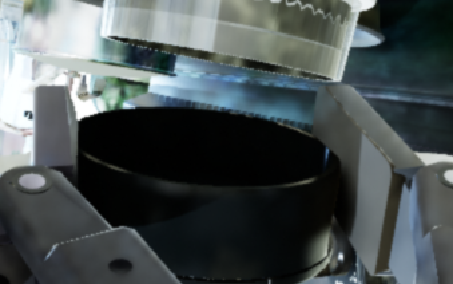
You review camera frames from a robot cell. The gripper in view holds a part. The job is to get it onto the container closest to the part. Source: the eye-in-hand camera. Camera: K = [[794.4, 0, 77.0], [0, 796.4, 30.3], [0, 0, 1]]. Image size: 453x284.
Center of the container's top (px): [216, 59]
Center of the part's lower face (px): [199, 141]
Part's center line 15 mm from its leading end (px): [193, 212]
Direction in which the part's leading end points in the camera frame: [0.05, -0.99, -0.16]
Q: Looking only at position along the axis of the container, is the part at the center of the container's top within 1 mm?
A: No
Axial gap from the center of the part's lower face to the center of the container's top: 16.7 mm
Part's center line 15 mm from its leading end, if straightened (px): [186, 215]
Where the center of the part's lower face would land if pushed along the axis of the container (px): [213, 59]
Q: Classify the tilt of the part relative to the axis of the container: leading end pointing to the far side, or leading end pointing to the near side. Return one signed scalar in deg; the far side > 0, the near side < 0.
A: -13
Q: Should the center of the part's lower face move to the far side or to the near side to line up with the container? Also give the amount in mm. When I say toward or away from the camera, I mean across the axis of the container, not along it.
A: Unclear from this view: probably between 5.0 mm to the near side and 19.0 mm to the far side. A closer look or another angle would help.
